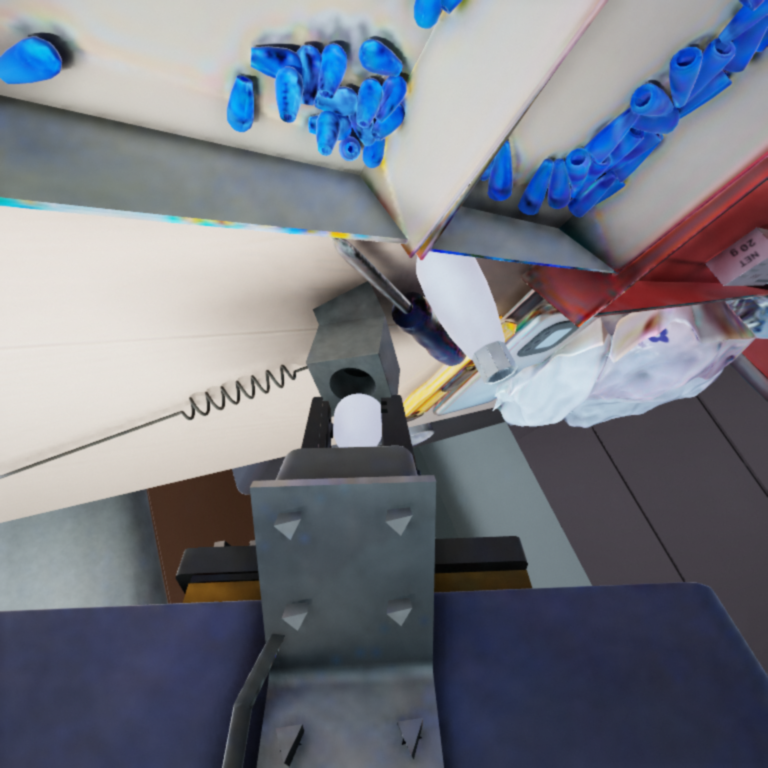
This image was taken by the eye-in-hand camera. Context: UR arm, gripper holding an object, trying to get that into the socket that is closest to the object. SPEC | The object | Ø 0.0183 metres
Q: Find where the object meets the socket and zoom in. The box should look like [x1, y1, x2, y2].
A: [300, 330, 440, 470]
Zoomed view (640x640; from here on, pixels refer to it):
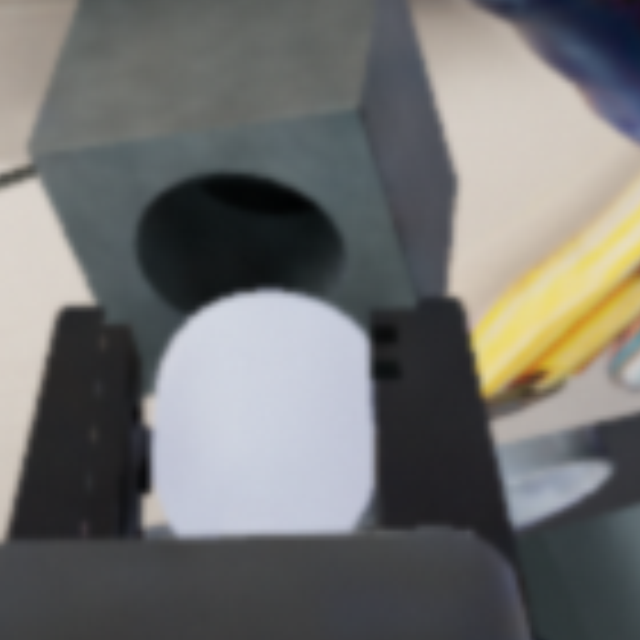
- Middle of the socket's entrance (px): (241, 256)
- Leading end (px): (272, 381)
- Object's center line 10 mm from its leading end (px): (264, 459)
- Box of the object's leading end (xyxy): [159, 287, 385, 468]
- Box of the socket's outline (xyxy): [135, 172, 347, 333]
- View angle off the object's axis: 37 degrees
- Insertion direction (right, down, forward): [0.09, -0.66, 0.75]
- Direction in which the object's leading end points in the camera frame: [0.01, -0.55, 0.84]
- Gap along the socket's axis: 17.5 mm
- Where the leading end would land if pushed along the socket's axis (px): (298, 239)
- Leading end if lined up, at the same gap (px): (210, 397)

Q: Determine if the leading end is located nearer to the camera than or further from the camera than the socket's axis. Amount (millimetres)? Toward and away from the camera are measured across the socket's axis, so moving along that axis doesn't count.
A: 3.3 mm nearer

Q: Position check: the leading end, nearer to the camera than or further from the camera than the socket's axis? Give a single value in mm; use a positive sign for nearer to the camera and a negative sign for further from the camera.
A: 3.3

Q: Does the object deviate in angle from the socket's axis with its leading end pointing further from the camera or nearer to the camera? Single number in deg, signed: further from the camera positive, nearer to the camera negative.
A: 9

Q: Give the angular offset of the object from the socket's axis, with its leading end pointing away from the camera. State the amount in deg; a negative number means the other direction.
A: 9
